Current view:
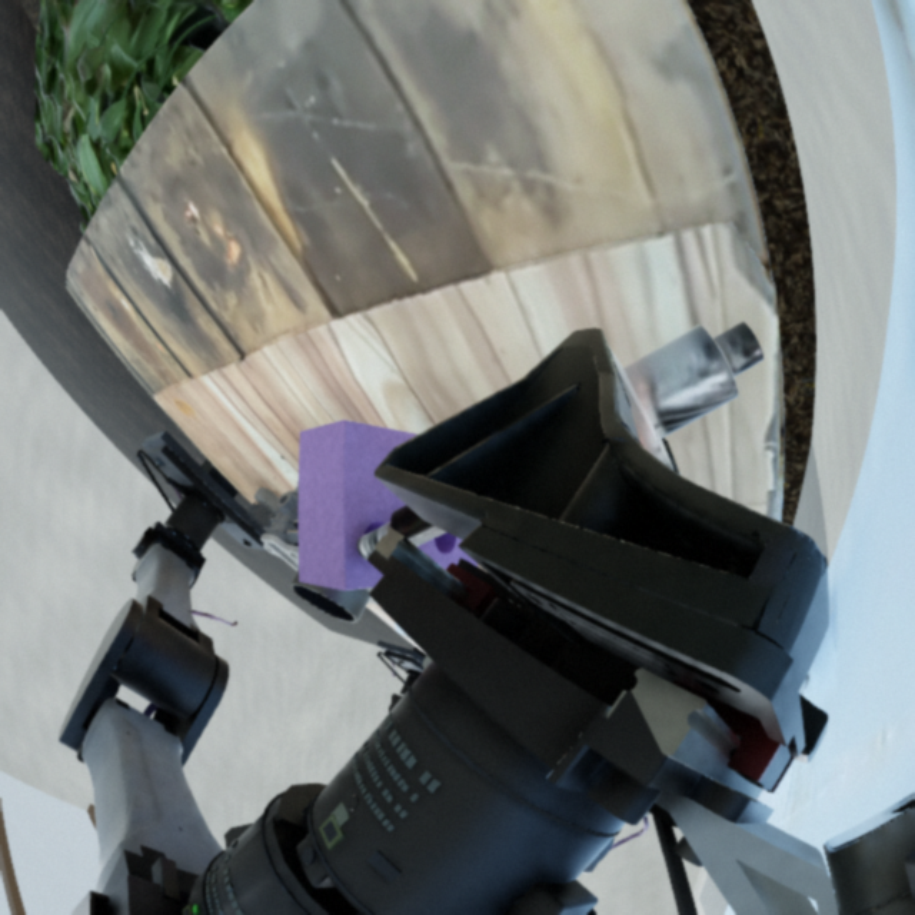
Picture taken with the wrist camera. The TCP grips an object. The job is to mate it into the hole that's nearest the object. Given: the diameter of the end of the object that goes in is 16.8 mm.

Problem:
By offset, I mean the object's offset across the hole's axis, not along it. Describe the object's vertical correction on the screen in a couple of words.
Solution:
Move it up
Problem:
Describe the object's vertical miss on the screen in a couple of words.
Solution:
Too far down
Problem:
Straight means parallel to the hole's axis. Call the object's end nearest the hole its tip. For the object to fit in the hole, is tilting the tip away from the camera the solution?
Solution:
Yes
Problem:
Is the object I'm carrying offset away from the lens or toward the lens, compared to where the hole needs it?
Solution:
It's offset toward the lens.
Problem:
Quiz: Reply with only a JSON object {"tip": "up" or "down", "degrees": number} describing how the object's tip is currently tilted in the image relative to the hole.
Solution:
{"tip": "down", "degrees": 22.3}
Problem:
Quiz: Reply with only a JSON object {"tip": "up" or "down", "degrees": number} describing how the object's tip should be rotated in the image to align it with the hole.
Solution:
{"tip": "up", "degrees": 22.3}
